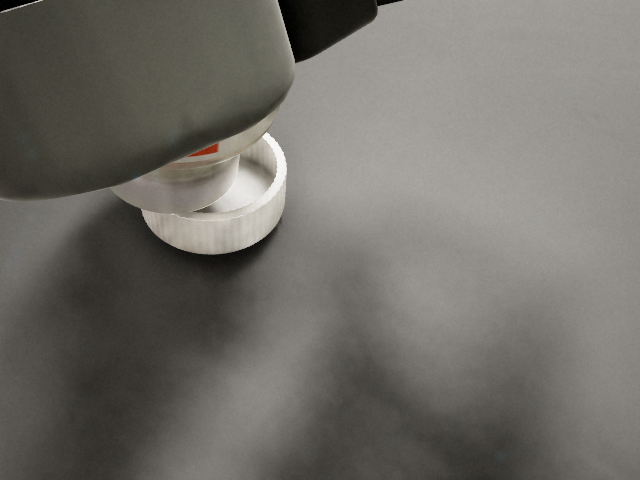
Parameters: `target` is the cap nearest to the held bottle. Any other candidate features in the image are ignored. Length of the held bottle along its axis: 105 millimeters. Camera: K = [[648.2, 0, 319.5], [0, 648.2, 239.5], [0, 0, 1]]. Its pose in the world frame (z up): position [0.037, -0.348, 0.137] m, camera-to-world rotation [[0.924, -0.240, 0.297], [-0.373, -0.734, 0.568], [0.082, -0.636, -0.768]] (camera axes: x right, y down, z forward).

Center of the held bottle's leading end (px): [170, 160]
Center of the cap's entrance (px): [211, 164]
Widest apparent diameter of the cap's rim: 133 px
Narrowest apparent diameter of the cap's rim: 91 px
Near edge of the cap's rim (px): [217, 213]
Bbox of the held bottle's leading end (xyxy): [99, 112, 237, 213]
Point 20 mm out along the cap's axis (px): [207, 103]
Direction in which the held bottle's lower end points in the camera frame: [-0.19, 0.58, 0.79]
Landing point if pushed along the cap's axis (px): [171, 168]
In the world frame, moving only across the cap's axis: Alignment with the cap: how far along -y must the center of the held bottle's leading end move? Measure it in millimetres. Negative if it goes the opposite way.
1
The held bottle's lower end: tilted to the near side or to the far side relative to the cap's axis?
Far side
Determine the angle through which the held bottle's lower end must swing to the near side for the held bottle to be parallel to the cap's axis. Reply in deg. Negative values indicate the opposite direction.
5
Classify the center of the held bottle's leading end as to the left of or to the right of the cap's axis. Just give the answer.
Left
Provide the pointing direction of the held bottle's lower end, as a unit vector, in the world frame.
[-0.08, 0.10, -0.99]
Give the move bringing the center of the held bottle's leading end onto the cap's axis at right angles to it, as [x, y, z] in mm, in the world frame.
[10.4, -1.3, 0.0]
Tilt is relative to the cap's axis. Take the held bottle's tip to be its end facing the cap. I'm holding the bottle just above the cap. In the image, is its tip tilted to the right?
No
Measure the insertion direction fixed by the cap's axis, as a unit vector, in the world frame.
[0.00, 0.00, -1.00]
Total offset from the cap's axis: 10 mm
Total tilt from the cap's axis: 7°
